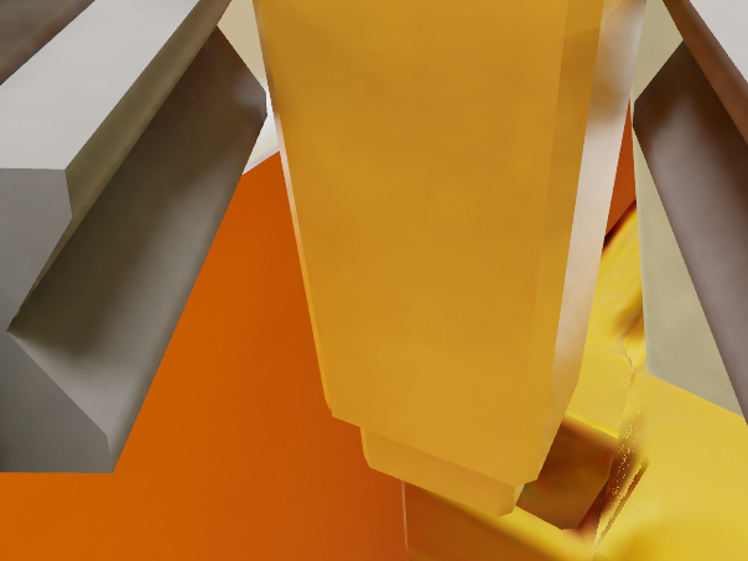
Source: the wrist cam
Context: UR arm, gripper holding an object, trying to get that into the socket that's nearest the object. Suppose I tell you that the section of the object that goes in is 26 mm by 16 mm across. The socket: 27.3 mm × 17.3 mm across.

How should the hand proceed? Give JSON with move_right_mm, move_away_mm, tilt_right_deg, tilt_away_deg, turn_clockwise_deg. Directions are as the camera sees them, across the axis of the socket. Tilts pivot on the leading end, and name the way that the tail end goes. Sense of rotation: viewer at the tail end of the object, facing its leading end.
{"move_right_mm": 12.0, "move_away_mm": 0.6, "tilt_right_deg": -1, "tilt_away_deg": 8, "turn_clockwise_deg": 9}
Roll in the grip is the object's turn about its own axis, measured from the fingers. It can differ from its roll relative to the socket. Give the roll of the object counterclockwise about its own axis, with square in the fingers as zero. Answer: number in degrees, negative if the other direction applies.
-23
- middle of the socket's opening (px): [525, 460]
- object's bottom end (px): [453, 450]
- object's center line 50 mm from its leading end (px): [453, 270]
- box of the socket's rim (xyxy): [427, 391, 621, 536]
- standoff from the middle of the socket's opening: 2.8 mm
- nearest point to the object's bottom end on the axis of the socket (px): [525, 450]
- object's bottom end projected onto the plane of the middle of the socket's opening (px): [453, 460]
